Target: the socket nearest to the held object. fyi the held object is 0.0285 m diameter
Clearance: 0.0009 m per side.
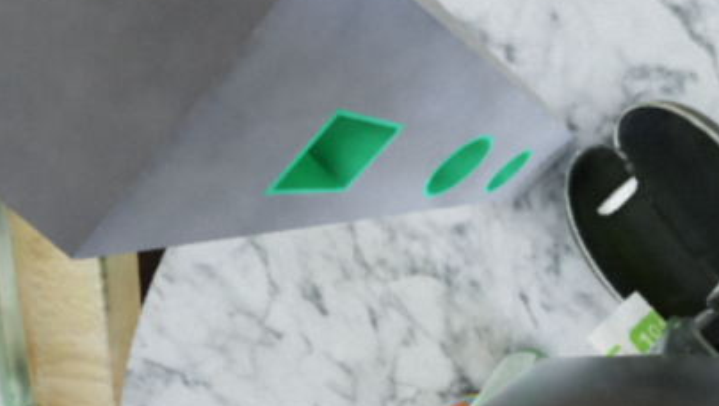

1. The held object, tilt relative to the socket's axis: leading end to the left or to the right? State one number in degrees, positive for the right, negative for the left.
+0.5
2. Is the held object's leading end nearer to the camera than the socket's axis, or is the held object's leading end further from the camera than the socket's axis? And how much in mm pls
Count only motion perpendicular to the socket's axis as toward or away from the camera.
Can't tell exactly from this view: somewhere between 4.0 mm nearer and 5.0 mm further. I'd look again from closer, or from another side.
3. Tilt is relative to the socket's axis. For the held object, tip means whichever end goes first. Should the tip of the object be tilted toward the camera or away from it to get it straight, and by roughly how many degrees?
Toward the camera, 13.2°
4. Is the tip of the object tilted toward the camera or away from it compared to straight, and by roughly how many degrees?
Away from the camera, 13.2°
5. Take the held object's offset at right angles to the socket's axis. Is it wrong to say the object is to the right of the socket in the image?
No
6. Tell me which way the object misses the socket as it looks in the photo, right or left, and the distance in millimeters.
Right, 3.0 millimeters
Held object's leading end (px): (611, 314)
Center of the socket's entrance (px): (459, 166)
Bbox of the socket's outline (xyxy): [427, 138, 489, 194]
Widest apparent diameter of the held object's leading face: 68 px
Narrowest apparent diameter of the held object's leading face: 2 px
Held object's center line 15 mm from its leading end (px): (636, 341)
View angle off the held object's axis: 88.6°
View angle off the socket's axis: 73.9°
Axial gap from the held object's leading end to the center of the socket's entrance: 82.8 mm
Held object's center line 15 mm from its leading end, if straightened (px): (635, 339)
